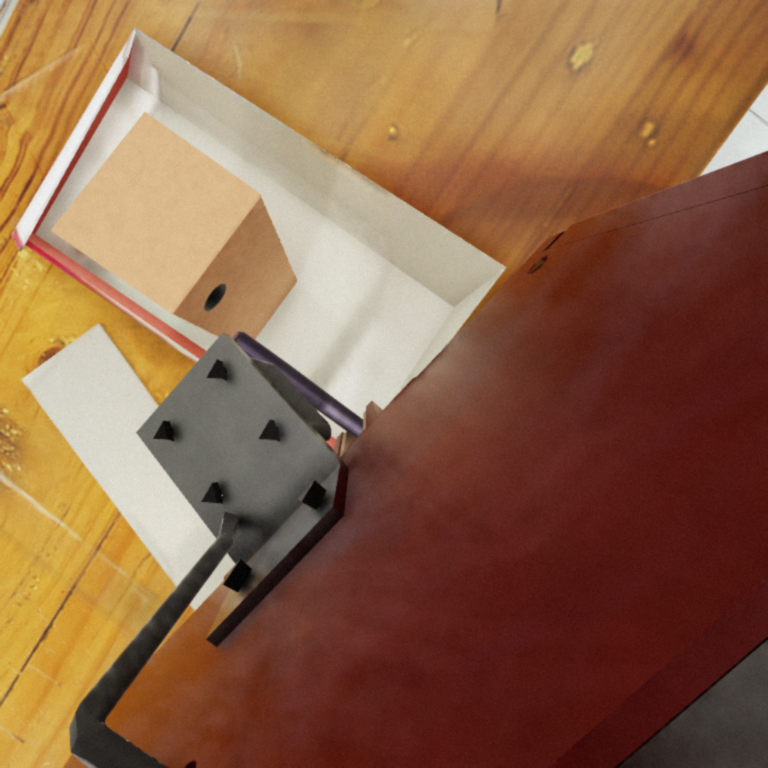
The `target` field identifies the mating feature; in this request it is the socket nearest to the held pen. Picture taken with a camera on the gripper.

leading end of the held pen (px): (234, 337)
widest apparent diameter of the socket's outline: 28 px
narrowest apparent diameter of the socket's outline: 11 px
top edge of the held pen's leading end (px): (240, 328)
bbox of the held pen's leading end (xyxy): [227, 329, 241, 345]
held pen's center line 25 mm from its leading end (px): (295, 381)
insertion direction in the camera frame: [-0.82, -0.57, -0.04]
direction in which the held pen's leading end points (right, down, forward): [-0.67, -0.56, -0.48]
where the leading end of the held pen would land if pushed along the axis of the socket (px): (202, 315)
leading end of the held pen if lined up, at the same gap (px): (246, 319)
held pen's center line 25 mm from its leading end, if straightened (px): (299, 382)
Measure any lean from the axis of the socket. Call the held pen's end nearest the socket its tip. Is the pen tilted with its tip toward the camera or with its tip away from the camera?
It's tilted 27° with its tip toward the camera.
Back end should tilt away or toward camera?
toward
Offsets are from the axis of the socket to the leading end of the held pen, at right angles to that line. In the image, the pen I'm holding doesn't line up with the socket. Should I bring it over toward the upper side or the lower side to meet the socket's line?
upper
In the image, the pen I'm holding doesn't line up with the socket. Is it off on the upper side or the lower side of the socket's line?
lower
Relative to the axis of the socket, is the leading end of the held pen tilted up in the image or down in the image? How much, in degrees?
2 deg up
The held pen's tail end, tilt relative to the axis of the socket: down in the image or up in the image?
down
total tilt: 27 deg
